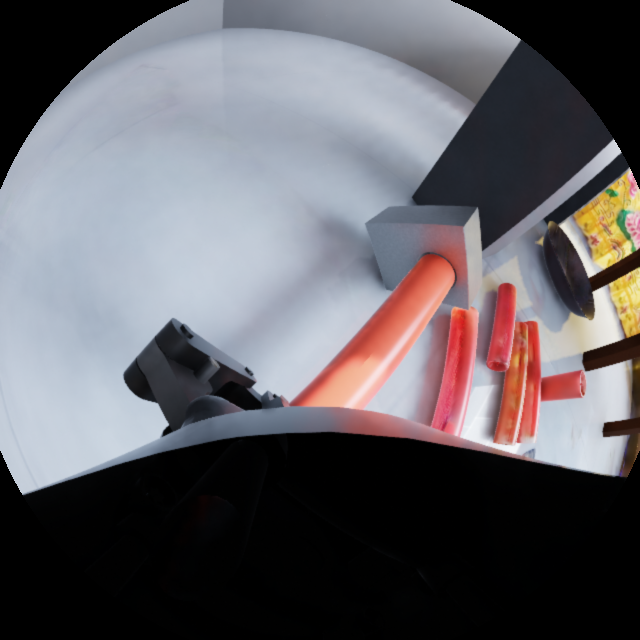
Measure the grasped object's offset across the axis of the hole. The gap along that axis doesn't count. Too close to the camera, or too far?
Too close.
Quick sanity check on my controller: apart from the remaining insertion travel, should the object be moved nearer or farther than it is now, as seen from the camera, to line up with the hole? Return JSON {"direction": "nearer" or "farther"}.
{"direction": "farther"}
